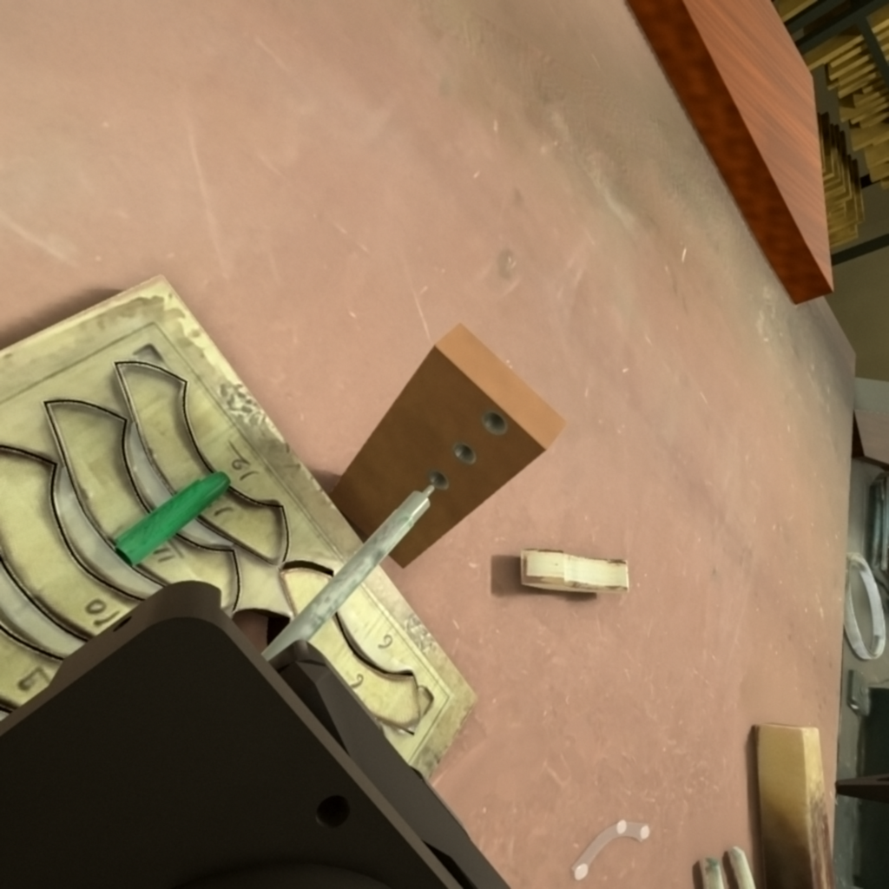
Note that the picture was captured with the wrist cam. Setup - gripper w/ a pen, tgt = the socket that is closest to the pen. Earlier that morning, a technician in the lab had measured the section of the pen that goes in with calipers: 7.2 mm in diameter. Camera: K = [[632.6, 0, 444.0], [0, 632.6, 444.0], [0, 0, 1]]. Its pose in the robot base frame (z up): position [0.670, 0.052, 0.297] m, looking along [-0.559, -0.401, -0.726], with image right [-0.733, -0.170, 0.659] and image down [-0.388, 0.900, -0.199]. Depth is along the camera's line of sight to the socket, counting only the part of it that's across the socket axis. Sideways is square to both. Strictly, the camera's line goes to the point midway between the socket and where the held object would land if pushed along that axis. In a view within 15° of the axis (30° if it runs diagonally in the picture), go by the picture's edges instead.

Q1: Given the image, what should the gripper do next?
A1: It's lined up and straight, so guide it straight in.
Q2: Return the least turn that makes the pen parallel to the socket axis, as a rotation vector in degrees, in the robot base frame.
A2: [2, -1, -1]
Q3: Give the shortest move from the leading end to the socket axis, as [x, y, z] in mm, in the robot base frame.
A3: [-0.1, 0.1, 0.6]
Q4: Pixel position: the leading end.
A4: (432, 486)
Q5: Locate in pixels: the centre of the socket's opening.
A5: (464, 453)
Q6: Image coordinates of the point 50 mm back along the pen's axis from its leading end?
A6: (337, 590)
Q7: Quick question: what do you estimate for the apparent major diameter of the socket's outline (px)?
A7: 22 px
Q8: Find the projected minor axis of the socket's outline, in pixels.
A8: 14 px
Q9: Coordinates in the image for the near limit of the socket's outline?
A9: (469, 447)
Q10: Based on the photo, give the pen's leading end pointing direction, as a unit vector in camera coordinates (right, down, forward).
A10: [0.55, -0.57, 0.61]
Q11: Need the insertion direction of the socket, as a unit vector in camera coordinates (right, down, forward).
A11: [0.53, -0.56, 0.64]
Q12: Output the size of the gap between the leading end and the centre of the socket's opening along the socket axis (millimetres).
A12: 20.0 mm
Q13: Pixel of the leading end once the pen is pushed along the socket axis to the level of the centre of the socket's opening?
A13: (462, 453)
